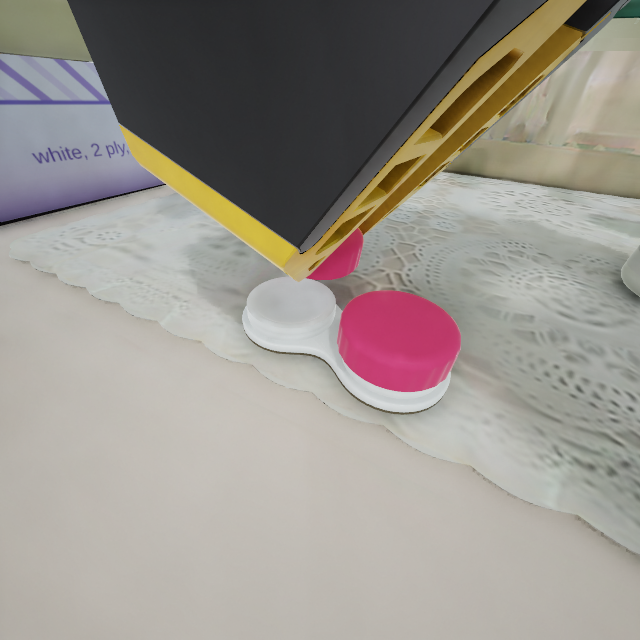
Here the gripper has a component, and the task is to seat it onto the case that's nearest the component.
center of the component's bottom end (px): x=314, y=253
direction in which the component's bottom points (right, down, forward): [-0.14, 0.71, 0.69]
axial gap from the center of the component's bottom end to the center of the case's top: 8.6 mm
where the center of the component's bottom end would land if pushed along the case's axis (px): x=313, y=277
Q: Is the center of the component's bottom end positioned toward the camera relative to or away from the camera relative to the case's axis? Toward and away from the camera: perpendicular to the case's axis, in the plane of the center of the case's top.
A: away
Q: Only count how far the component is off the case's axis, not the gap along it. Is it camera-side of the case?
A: No.
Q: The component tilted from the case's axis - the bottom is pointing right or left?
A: left
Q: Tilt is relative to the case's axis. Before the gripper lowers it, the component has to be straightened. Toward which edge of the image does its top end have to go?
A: Left
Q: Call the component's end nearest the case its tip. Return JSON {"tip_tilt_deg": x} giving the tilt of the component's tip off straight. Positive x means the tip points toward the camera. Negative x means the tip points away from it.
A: {"tip_tilt_deg": -4.9}
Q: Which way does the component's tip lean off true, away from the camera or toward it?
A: Away
